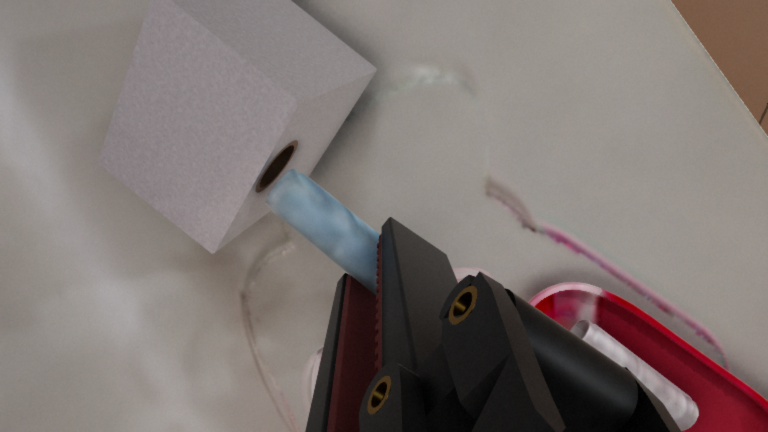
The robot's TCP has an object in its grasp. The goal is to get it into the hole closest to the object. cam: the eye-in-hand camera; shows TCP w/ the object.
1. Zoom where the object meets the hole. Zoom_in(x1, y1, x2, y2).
zoom_in(140, 90, 370, 320)
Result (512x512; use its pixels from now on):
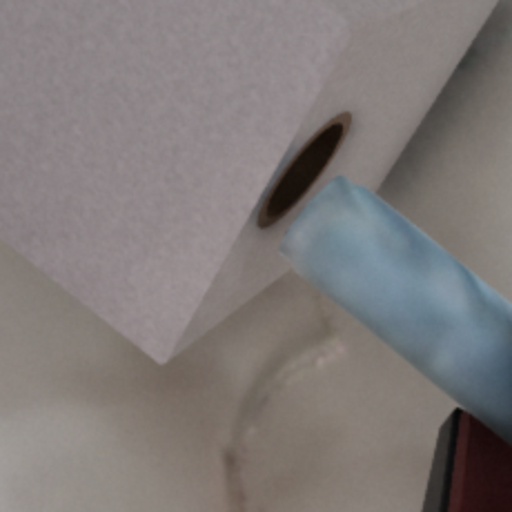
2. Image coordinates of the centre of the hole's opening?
(305, 170)
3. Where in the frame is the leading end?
(308, 211)
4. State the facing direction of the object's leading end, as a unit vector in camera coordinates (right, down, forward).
[-0.78, -0.63, -0.01]
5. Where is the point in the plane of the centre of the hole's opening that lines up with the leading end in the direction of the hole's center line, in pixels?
(285, 192)
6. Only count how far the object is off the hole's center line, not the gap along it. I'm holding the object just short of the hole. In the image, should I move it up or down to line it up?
up
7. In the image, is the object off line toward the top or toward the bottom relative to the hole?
Toward the bottom
